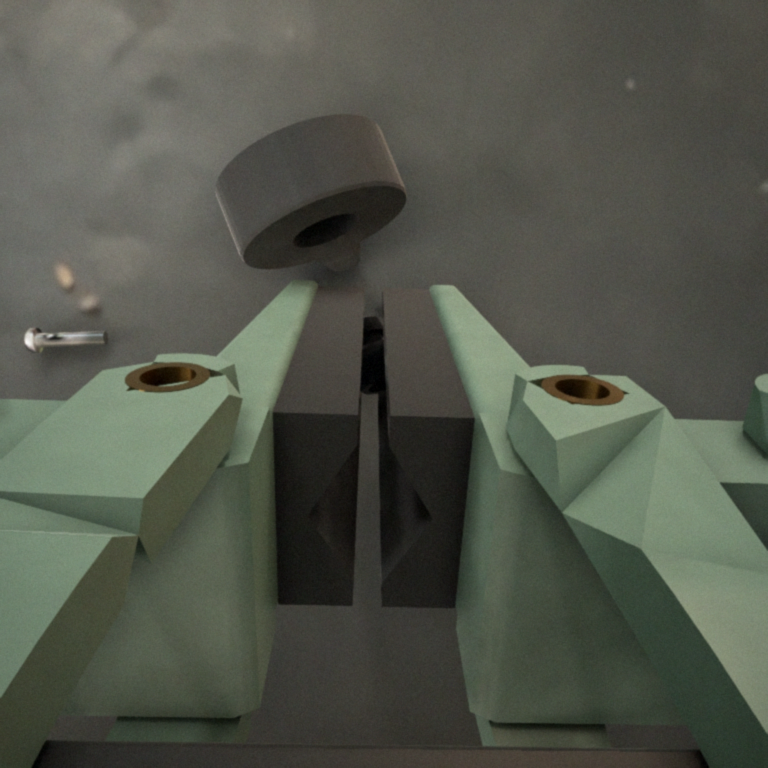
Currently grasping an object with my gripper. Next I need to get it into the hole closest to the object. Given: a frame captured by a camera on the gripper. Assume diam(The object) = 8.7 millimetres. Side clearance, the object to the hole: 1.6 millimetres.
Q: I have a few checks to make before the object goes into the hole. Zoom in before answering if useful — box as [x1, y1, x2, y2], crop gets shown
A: [150, 160, 470, 480]
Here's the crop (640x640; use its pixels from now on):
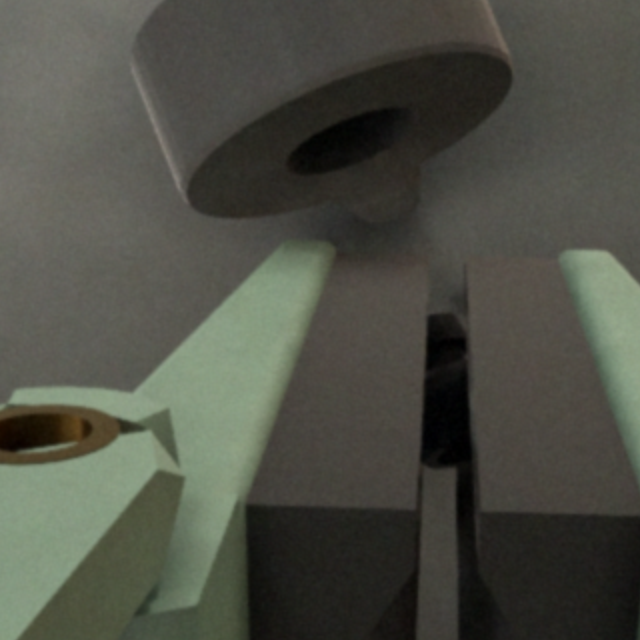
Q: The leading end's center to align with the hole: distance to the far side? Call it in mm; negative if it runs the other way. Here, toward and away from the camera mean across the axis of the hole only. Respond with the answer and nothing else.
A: 2
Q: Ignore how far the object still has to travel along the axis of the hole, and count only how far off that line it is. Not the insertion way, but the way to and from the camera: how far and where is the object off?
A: 2 mm too close to the camera
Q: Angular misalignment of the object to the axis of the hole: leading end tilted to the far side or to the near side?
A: Far side
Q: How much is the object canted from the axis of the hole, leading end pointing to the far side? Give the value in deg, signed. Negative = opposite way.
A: 13
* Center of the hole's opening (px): (352, 142)
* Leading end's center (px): (427, 322)
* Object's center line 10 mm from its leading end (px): (464, 433)
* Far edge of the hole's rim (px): (360, 162)
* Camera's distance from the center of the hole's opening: 10.8 cm
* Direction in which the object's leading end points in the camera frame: [-0.31, -0.91, 0.28]
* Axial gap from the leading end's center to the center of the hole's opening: 17 mm
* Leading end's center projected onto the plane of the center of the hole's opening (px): (351, 136)
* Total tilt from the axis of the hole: 14°
